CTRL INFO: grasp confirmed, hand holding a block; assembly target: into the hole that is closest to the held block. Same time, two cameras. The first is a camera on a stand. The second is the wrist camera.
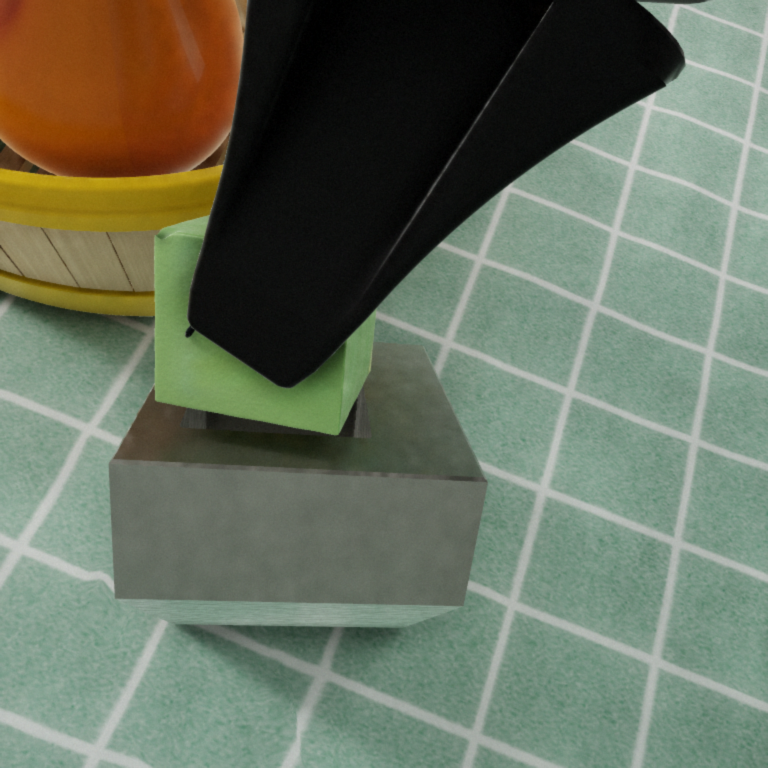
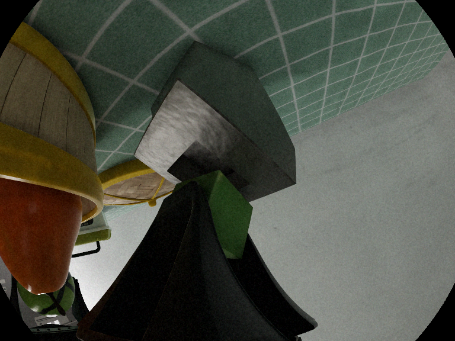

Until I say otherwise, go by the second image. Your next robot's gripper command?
Twist the block 14° counterclockwise, as seen from its tail end. Move the block 8.8 mm left and 5.7 mm to the near side. Then guide it straight in.
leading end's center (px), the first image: (273, 388)
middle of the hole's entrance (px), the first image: (281, 394)
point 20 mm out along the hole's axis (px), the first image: (287, 307)
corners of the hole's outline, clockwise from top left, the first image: (207, 358), (360, 369), (373, 438), (178, 427)
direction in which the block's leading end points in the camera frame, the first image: [-0.12, 0.93, 0.35]
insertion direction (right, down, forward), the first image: [-0.11, 0.92, 0.37]
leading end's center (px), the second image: (214, 195)
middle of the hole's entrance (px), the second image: (204, 176)
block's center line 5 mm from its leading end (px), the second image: (211, 202)
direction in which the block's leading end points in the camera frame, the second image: [0.25, -0.71, 0.65]
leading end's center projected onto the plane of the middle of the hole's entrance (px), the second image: (216, 187)
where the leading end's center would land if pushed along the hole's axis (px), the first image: (272, 414)
